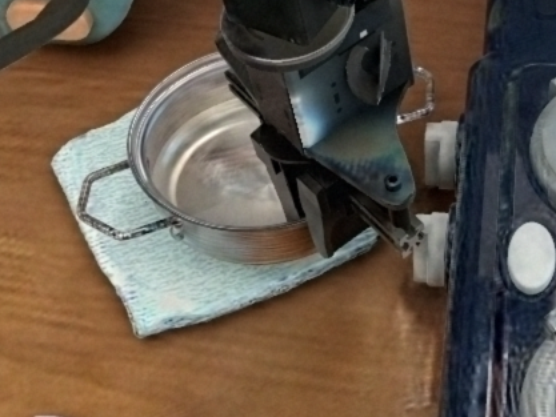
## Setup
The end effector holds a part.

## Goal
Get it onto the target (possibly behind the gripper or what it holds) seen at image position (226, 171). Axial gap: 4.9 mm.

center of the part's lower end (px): (268, 185)
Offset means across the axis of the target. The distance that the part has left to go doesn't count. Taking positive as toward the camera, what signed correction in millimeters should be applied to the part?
-16.4 mm
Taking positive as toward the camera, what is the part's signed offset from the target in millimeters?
+16.4 mm
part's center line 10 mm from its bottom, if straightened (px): (265, 168)
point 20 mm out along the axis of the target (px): (220, 137)
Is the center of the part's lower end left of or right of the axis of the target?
right
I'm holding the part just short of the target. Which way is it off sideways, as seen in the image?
Right.
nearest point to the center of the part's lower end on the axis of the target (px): (225, 163)
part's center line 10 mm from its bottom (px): (265, 168)
